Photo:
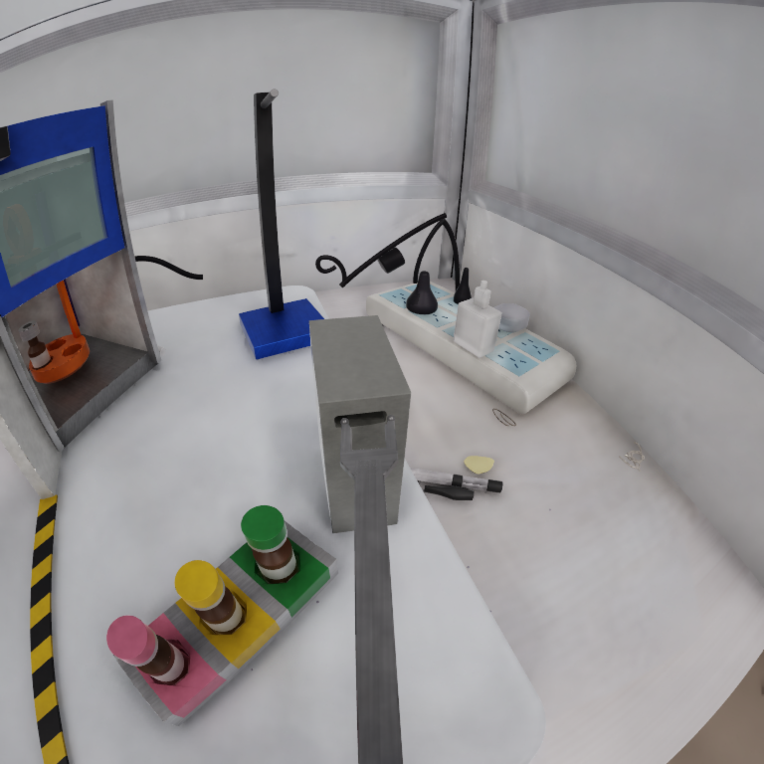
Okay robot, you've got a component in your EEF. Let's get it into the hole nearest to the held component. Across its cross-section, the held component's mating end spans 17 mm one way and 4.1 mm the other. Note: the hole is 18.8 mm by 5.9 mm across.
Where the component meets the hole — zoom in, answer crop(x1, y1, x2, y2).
crop(260, 340, 570, 650)
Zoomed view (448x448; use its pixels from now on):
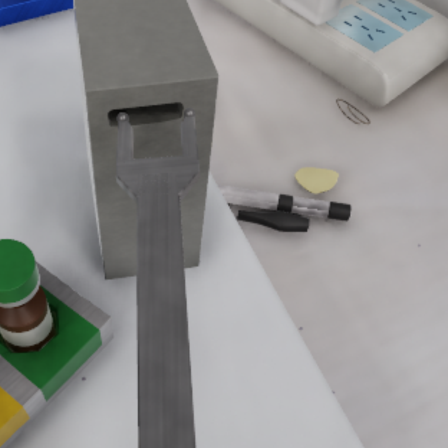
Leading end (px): (156, 113)
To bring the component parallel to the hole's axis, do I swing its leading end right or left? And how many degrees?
Left, 9 degrees
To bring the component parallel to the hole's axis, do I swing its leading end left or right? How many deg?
Left, 9 degrees
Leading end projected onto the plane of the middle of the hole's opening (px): (147, 80)
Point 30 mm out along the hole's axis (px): (169, 210)
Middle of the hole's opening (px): (145, 115)
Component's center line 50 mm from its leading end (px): (162, 323)
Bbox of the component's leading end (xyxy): [116, 103, 195, 121]
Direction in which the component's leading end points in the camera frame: [-0.04, -0.60, 0.80]
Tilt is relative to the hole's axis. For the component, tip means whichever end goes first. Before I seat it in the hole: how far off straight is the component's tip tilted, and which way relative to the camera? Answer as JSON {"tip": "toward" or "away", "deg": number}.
{"tip": "away", "deg": 2}
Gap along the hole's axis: 1.14 cm
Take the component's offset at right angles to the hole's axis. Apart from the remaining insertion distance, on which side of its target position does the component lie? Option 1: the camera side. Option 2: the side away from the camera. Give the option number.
1
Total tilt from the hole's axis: 9 degrees
